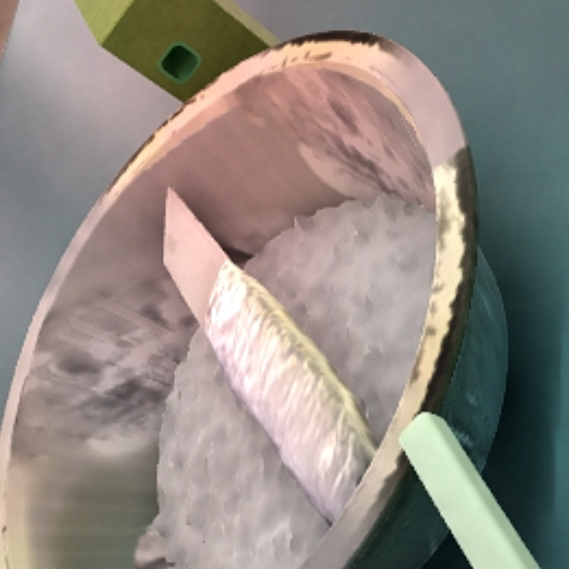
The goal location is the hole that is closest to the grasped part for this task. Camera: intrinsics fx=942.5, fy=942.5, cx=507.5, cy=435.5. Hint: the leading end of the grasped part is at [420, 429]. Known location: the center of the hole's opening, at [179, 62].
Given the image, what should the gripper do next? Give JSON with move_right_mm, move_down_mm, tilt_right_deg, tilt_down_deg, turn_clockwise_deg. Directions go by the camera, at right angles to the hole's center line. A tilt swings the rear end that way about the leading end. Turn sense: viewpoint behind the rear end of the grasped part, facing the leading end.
{"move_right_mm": 2.2, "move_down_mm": 5.7, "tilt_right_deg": 0, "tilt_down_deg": 0, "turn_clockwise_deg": 1}
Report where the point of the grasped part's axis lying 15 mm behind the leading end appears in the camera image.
[468, 500]
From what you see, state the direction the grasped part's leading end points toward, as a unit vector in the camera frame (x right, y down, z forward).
[-0.48, -0.64, 0.61]
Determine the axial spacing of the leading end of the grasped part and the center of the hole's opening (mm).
143.3
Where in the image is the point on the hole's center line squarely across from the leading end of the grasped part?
[437, 450]
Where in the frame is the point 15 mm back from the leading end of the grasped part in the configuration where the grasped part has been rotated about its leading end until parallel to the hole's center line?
[468, 501]
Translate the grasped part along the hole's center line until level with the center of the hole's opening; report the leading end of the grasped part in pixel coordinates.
[164, 40]
